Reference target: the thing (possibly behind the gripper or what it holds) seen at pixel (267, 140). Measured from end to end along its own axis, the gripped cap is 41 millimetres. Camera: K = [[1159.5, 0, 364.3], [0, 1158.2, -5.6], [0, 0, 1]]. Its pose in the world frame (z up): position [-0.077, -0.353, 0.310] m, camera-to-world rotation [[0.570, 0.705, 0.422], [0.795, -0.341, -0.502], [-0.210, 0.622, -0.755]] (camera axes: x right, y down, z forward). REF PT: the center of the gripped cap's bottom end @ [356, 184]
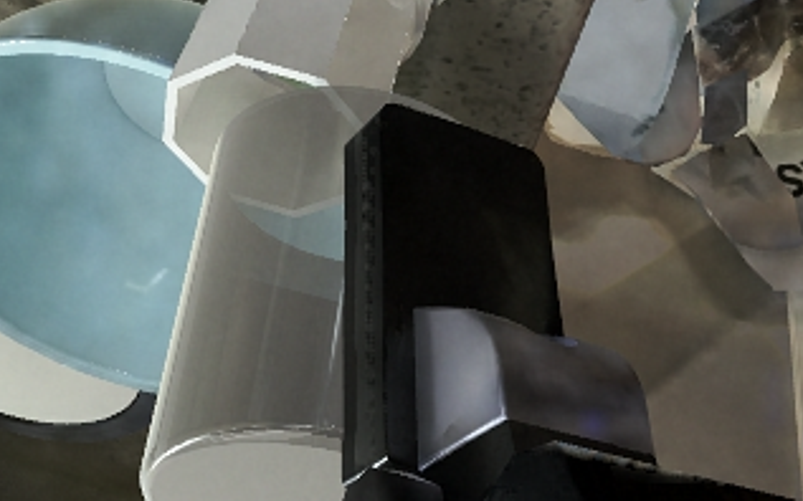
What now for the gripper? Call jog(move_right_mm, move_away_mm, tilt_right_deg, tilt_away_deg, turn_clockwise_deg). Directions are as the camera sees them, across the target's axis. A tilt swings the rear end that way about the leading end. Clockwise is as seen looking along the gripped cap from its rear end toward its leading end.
jog(-12.5, 6.1, -6, -2, 0)
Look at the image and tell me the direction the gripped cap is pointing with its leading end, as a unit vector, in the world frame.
[-0.11, -0.04, -0.99]
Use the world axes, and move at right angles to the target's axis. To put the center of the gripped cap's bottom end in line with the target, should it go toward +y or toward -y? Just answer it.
-y
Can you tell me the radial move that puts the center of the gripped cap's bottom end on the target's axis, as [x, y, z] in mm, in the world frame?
[-5.6, -12.7, 0.0]
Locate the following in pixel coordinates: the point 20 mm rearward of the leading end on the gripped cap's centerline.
[334, 328]
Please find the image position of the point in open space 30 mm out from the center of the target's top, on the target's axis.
[194, 333]
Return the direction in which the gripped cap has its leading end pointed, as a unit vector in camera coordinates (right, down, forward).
[0.11, -0.68, 0.72]
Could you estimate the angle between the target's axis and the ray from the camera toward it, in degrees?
49.4
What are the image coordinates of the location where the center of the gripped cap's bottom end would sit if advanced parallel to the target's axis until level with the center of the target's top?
[368, 141]
